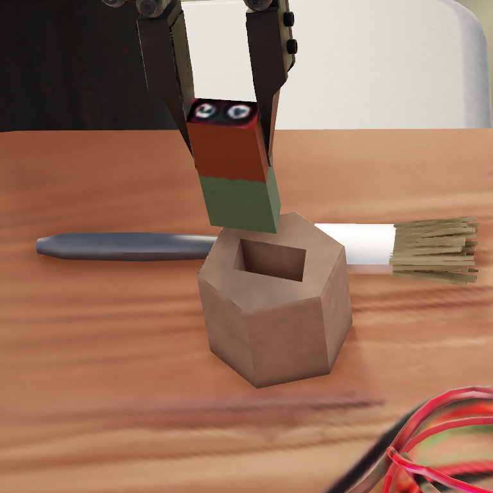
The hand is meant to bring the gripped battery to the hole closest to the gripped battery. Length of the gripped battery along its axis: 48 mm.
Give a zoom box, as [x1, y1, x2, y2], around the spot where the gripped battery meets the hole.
[110, 80, 370, 340]
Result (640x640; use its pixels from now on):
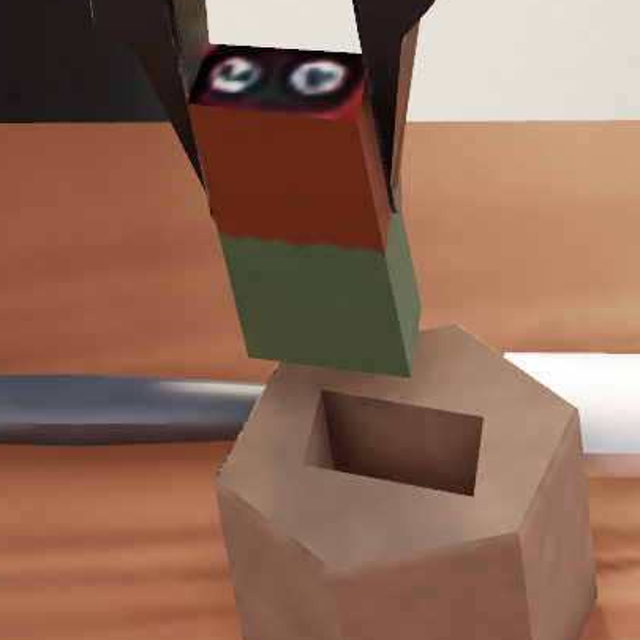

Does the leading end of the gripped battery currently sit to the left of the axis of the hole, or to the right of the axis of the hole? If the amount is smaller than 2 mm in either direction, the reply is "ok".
Left

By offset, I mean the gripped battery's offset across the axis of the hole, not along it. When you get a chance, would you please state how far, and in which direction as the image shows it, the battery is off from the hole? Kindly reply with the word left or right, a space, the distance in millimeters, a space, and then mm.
left 6 mm

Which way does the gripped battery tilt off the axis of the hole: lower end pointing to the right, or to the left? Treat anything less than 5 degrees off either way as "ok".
ok

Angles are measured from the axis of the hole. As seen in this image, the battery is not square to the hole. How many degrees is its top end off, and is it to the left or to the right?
3 degrees, to the left

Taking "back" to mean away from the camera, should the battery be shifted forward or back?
forward

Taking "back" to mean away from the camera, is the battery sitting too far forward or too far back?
too far back

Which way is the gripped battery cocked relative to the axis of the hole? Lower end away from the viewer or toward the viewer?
Toward

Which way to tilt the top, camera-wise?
Toward the camera.

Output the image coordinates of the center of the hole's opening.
(396, 442)

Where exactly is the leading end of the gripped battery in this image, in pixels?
(337, 334)

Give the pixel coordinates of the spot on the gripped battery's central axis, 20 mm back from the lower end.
(314, 230)

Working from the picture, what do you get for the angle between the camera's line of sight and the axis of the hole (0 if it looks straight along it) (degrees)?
47

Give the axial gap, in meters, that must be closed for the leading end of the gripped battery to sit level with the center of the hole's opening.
0.010 m

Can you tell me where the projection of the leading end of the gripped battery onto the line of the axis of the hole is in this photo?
(389, 394)

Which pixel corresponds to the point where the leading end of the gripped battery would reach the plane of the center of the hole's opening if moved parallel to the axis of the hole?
(344, 382)
